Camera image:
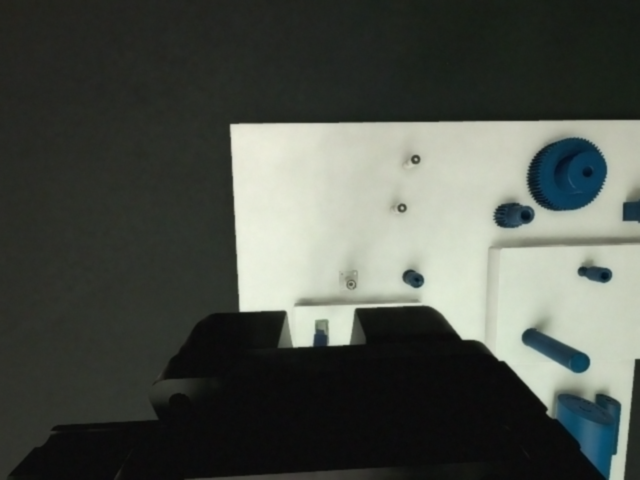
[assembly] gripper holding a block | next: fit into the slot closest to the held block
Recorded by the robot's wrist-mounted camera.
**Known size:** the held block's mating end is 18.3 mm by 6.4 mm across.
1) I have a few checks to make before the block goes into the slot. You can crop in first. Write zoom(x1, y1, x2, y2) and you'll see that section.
zoom(270, 280, 370, 380)
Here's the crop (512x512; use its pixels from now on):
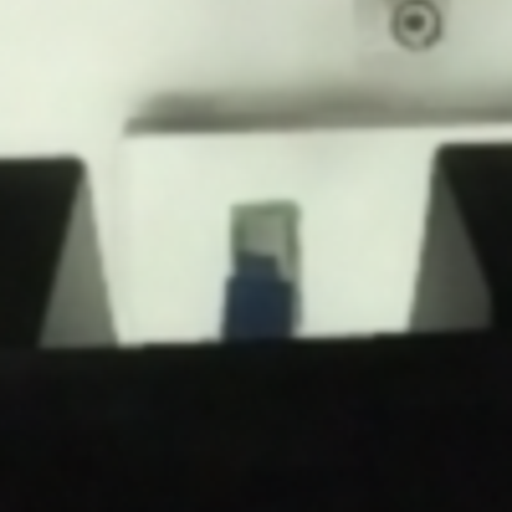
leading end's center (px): (249, 313)
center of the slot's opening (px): (266, 268)
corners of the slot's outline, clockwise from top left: (244, 215), (287, 213), (289, 320), (246, 322)
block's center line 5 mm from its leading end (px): (249, 331)
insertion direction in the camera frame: [-0.03, -0.08, 1.00]
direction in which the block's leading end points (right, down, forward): [-0.02, -0.06, 1.00]
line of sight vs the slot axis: 28°
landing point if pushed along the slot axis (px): (245, 220)
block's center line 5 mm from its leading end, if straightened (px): (250, 332)
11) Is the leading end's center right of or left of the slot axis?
left
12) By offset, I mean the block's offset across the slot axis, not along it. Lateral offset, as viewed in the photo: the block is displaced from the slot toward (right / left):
Left
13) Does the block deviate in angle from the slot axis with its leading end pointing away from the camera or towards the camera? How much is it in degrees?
away, 1°
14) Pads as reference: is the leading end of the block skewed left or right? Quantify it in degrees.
Hard to tell from this view: somewhere between 19° left and 9° right. A closer look or another angle would help.
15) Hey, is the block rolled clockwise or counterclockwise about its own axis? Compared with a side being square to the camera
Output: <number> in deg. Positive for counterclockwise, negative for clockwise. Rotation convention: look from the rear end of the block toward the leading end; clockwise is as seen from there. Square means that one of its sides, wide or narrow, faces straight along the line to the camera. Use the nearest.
-9
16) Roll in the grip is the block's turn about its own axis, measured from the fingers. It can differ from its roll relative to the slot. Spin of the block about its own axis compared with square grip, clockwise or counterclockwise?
clockwise
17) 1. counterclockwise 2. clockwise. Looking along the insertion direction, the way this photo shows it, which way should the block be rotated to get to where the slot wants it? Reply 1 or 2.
1
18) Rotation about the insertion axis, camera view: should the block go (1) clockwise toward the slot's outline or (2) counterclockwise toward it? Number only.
2
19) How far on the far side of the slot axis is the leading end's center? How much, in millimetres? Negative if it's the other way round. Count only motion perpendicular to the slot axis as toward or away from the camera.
-8.9
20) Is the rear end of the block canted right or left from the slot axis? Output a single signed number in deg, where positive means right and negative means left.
0
